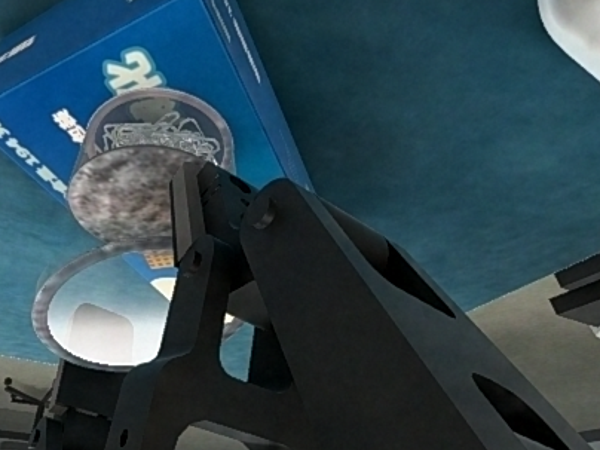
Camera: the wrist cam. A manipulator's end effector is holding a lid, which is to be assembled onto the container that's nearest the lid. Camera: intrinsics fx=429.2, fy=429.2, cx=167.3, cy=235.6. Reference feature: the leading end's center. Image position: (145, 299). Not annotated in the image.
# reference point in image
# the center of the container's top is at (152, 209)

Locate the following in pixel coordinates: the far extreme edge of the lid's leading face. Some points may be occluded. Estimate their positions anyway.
(142, 354)
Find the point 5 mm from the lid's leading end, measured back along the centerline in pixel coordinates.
(147, 313)
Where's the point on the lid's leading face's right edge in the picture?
(246, 293)
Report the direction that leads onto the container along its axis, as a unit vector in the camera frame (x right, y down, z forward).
[0.06, -0.81, 0.58]
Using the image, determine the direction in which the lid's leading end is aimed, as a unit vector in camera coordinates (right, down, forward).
[-0.15, -0.70, 0.70]
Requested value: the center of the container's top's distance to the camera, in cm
14.6 cm
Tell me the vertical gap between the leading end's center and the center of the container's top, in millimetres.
35.5 mm
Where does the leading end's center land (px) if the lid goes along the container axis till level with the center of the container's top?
(155, 202)
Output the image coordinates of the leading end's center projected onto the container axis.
(142, 304)
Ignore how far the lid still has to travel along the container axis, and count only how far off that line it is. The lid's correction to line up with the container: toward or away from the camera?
Away
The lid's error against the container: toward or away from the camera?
Toward
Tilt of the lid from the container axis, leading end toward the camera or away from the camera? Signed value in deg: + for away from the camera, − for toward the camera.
10.8
